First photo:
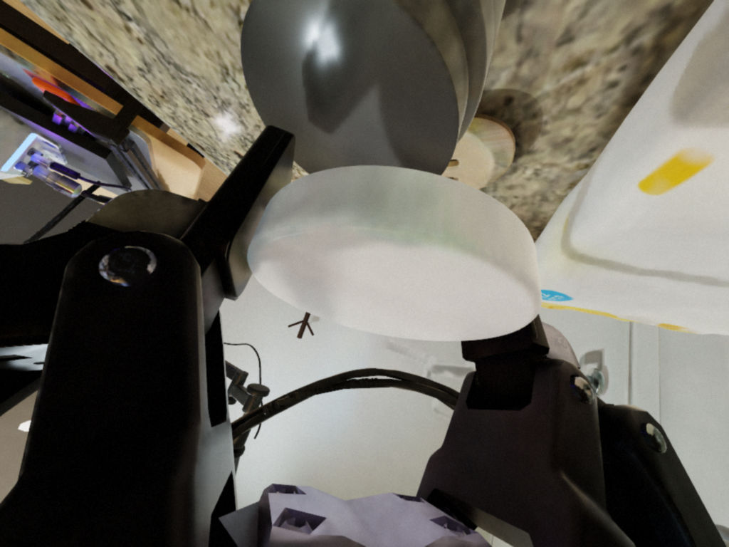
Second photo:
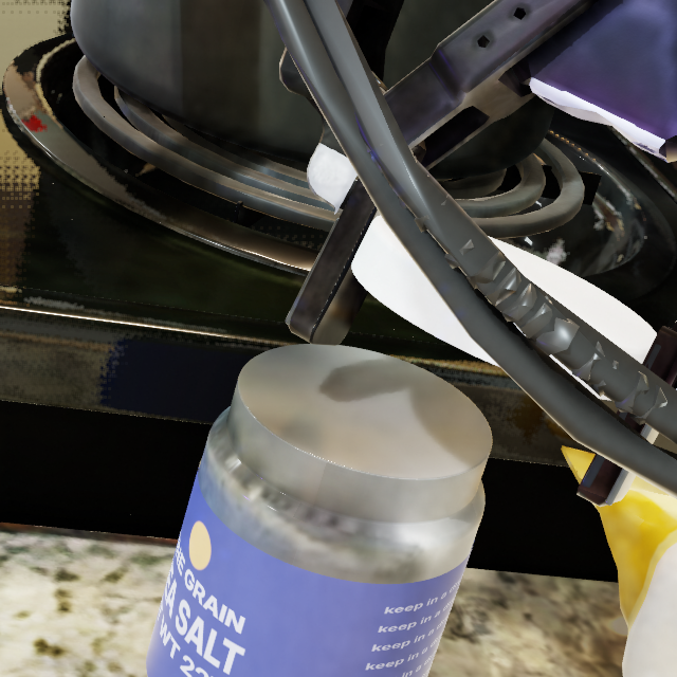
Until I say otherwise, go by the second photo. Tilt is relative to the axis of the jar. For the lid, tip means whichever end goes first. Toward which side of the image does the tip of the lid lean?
Left
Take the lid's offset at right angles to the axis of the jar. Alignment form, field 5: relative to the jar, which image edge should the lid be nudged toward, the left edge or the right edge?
Left edge
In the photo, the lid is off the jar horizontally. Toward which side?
The right side
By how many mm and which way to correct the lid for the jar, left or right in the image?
21.5 mm left
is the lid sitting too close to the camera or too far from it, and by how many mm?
too close to the camera, 9.2 mm
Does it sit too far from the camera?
No.
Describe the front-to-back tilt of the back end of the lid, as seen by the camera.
Leaning away from the camera
